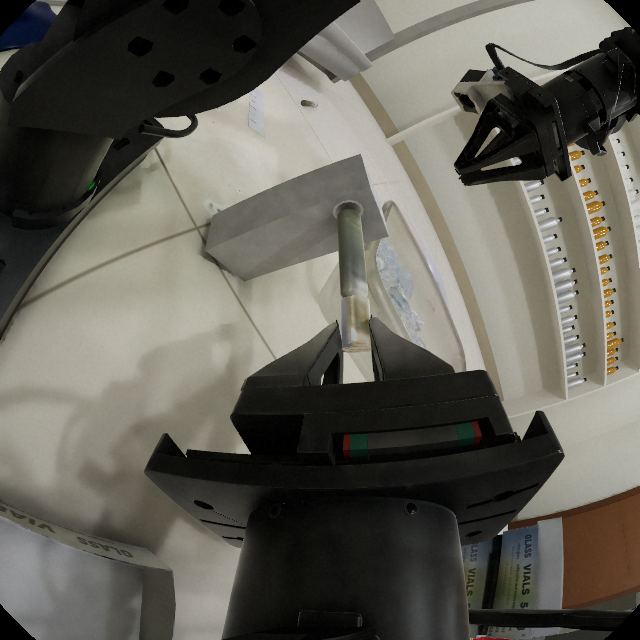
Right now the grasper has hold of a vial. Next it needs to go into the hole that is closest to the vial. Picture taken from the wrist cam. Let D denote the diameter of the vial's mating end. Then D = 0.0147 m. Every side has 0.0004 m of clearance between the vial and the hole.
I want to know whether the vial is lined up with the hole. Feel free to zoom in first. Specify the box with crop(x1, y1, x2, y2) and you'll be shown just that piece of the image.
crop(260, 160, 400, 300)
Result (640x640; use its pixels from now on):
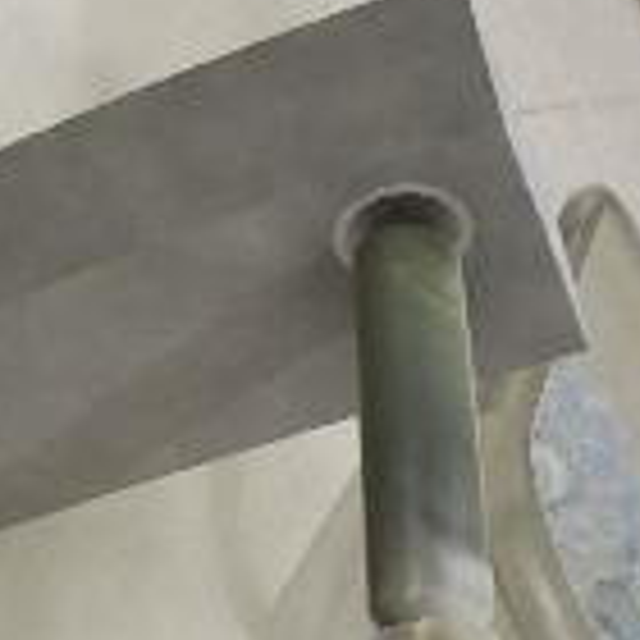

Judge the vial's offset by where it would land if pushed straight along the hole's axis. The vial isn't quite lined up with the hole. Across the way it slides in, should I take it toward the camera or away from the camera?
toward

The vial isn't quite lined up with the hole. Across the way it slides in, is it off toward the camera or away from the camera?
away

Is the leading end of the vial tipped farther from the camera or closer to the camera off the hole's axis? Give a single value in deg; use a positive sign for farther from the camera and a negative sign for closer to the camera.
-6

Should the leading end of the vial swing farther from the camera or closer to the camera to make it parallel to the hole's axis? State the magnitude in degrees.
6° farther

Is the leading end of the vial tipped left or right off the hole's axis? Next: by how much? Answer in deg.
4° right

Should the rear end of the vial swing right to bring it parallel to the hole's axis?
Yes
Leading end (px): (404, 254)
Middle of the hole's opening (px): (403, 235)
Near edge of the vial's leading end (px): (397, 219)
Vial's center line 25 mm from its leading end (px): (416, 411)
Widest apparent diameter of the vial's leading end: 109 px
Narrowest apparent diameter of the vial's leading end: 67 px
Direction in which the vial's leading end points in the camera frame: [-0.01, -0.95, 0.32]
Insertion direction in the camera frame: [-0.06, -0.90, 0.43]
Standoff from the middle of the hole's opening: 1.3 mm
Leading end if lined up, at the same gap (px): (404, 241)
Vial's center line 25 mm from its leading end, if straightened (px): (427, 397)
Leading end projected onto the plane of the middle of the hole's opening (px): (403, 247)
